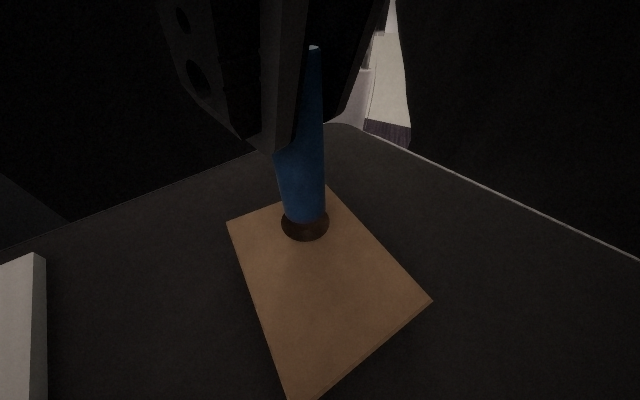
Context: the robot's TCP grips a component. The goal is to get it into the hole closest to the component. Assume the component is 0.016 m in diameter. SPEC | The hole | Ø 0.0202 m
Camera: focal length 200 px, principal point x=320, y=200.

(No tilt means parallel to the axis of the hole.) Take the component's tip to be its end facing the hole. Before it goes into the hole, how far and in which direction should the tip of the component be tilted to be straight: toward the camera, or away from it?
4.2° away from the camera
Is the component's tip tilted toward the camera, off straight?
Yes.
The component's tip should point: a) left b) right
a
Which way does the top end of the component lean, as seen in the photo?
Left
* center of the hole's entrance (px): x=305, y=220
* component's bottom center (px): x=305, y=209
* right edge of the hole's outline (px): x=329, y=220
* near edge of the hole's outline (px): x=306, y=241
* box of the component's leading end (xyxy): [284, 195, 325, 224]
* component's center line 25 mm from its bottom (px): x=297, y=150
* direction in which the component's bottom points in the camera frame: [0.04, 0.74, 0.67]
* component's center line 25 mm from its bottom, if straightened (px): x=303, y=153
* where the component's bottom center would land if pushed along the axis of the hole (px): x=305, y=221
